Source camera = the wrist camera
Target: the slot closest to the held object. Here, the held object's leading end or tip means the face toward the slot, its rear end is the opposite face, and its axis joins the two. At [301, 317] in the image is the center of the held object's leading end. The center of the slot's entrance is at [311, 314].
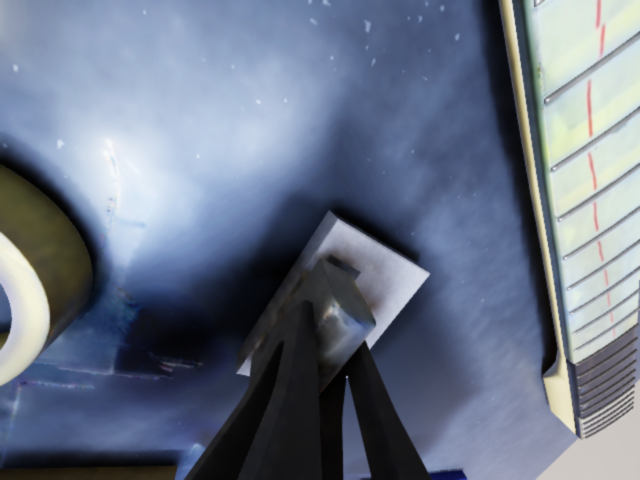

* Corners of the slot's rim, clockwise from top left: [329, 254], [363, 271], [295, 365], [260, 356]
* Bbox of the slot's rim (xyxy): [260, 254, 363, 365]
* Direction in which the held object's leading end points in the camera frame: [-0.17, -0.41, 0.90]
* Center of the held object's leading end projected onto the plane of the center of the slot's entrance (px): [300, 313]
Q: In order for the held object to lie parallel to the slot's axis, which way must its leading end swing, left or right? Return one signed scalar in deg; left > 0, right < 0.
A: 4.2
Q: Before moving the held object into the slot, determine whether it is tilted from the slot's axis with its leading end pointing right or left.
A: Right
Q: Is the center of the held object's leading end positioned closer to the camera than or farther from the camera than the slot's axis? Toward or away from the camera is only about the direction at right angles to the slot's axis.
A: Closer
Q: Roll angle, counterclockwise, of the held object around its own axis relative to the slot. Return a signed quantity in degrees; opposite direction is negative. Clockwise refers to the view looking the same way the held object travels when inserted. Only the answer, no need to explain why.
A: 0.4
